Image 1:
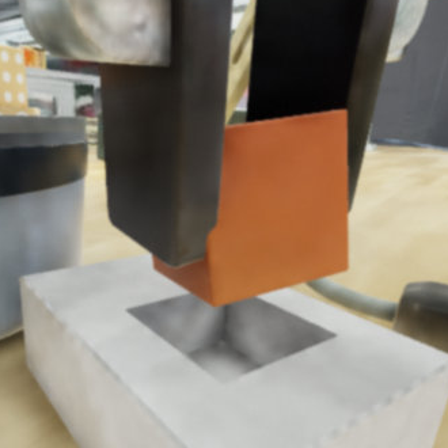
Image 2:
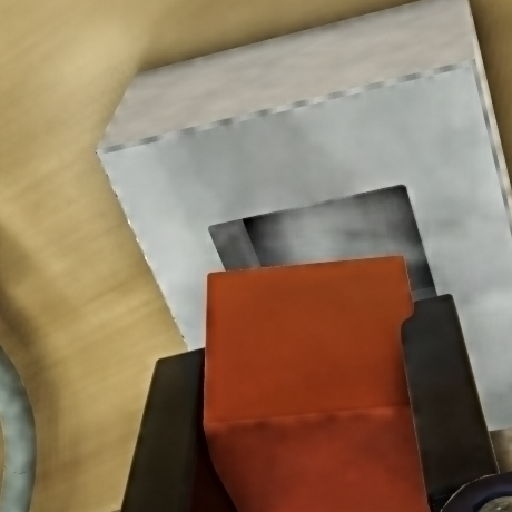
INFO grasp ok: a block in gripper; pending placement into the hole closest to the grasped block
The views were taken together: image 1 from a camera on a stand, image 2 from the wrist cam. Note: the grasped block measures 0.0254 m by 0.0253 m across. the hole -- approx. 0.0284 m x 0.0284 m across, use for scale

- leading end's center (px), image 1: (241, 270)
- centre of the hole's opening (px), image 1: (225, 321)
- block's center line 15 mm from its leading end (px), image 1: (234, 189)
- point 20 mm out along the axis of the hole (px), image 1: (236, 219)
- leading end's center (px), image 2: (312, 331)
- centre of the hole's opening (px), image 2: (332, 287)
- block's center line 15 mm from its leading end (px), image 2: (319, 417)
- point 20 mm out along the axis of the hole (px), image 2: (322, 380)
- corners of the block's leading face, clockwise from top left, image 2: (206, 270), (404, 252), (405, 385), (230, 402)
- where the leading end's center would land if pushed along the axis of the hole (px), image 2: (317, 287)
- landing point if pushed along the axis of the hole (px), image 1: (235, 320)

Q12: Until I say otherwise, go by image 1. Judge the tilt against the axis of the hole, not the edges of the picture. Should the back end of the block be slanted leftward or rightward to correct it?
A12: It should be slanted rightward.

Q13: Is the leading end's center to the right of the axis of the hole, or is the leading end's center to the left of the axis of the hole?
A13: right

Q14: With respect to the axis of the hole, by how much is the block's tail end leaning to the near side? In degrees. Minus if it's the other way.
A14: -1

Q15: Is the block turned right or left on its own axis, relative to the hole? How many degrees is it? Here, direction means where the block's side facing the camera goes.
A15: 13° left

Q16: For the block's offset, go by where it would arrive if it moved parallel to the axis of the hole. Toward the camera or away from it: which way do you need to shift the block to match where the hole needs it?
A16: Toward

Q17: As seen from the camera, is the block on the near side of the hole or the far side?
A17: far

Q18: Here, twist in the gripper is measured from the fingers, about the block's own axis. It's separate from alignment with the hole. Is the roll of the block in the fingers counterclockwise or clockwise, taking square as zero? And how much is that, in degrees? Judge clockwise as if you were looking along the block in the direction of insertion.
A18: 11° clockwise
